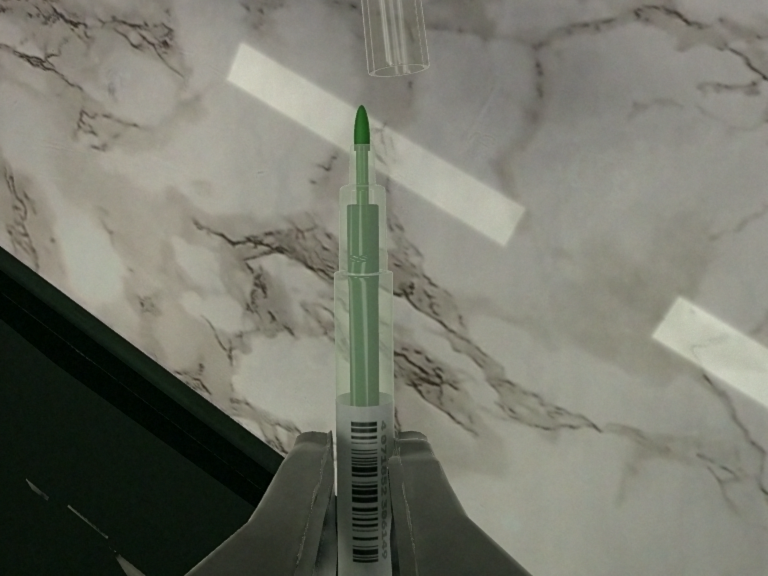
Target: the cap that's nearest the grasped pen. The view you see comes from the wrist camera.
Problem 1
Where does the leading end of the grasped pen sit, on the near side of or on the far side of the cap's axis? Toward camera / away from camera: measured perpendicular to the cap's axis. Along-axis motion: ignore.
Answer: near side
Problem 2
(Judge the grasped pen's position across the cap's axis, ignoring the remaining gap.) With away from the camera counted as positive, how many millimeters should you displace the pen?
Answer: 9.1 mm
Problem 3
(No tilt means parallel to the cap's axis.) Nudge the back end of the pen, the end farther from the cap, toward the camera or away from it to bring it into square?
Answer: Toward the camera
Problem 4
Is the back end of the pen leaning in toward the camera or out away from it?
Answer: away
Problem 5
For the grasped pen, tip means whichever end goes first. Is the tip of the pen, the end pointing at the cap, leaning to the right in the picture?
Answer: Yes
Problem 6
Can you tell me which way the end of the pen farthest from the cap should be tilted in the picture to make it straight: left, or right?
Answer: Right
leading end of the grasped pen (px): [361, 104]
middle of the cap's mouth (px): [399, 70]
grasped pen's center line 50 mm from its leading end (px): [365, 408]
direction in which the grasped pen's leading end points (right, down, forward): [-0.01, -0.99, -0.14]
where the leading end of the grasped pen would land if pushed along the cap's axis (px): [356, 65]
